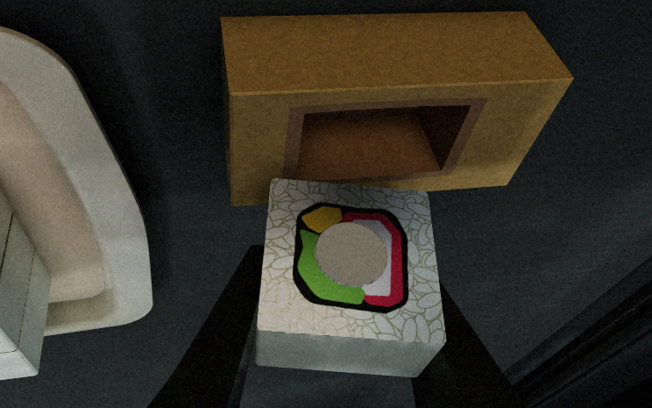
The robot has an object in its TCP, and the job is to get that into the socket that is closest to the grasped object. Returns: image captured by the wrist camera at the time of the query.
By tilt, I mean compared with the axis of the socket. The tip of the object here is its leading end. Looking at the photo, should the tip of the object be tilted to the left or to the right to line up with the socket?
To the left.
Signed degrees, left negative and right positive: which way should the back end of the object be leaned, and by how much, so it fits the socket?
+12°
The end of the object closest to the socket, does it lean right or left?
It leans right.
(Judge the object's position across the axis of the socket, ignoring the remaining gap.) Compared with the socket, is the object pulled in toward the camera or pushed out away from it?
Pushed out
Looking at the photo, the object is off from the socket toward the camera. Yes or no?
No
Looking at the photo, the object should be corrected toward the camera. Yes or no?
Yes
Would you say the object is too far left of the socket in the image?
Yes
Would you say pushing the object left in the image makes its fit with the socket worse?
Yes
